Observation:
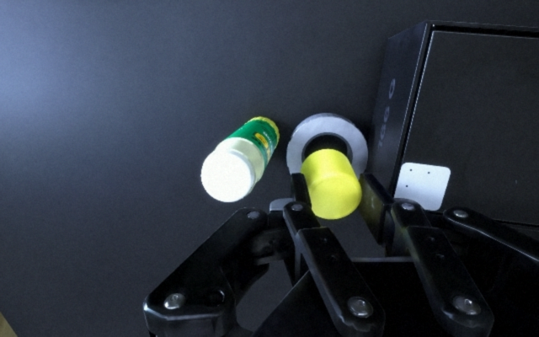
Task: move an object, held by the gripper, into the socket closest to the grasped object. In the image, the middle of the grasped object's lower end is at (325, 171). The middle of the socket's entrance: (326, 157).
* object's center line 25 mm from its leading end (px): (332, 193)
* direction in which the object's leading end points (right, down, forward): [0.01, -0.48, 0.88]
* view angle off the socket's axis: 15°
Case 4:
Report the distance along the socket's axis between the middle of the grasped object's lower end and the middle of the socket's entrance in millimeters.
Hard to tell from this far: probably 25 to 49 mm. A closer look would help.
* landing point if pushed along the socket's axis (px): (322, 155)
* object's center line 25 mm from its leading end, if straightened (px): (327, 185)
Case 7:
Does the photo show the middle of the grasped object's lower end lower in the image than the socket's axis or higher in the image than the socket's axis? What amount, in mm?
higher, 0.9 mm
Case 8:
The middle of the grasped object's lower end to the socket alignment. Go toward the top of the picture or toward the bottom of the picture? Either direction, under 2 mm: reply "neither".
neither
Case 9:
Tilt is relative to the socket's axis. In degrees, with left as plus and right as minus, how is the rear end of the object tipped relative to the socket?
-7°
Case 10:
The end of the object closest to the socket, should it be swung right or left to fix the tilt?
It should be swung right.
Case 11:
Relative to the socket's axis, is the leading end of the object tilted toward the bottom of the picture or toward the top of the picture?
up
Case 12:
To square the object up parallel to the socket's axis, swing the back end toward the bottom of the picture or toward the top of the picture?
up
